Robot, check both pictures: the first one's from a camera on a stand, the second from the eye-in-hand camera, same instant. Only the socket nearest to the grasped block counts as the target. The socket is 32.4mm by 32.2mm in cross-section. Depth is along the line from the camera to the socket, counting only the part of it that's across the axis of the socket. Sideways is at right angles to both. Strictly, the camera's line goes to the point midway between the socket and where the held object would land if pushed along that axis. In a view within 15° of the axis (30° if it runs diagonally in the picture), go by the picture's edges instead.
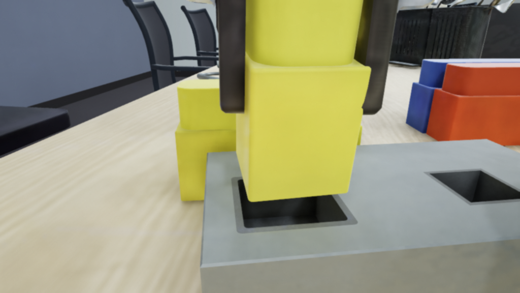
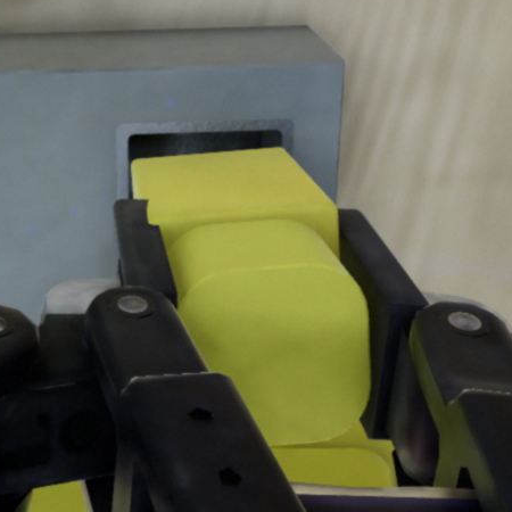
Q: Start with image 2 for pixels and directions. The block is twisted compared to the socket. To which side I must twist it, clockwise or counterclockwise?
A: Clockwise
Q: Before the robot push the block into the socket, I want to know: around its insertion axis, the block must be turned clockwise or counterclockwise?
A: Clockwise
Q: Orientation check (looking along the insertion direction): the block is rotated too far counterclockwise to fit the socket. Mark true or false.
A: True
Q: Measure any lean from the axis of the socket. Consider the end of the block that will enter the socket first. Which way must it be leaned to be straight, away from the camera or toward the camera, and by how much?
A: Toward the camera, 7.3°
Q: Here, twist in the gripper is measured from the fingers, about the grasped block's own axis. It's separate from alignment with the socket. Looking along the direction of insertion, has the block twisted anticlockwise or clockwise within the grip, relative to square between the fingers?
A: anticlockwise
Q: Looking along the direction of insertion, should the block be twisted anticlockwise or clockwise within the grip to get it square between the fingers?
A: clockwise
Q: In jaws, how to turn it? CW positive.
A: +7.4°
